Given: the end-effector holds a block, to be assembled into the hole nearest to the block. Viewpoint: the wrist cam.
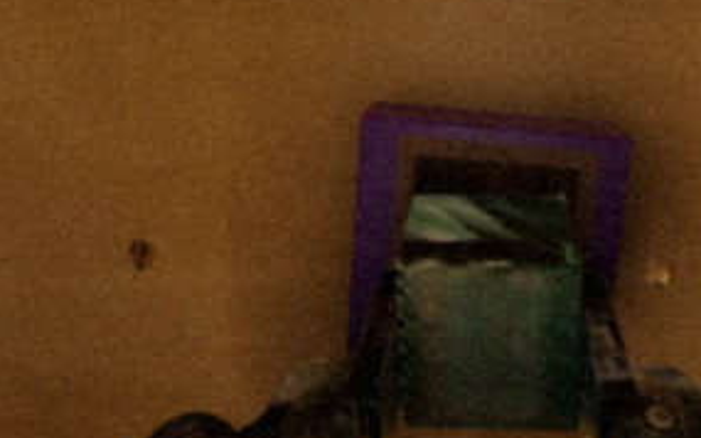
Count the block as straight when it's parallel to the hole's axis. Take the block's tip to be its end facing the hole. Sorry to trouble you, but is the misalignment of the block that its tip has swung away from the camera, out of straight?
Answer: No
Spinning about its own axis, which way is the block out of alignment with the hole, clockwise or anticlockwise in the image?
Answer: It's out anticlockwise.
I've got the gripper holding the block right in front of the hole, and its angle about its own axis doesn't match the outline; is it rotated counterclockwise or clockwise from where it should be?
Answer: It's rotated 6° counterclockwise from where it should be.
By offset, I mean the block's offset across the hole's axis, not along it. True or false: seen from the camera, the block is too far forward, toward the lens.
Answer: False
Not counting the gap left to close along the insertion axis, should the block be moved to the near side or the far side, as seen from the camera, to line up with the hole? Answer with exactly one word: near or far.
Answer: near
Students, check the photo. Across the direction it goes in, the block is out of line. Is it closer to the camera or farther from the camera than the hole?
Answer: Farther
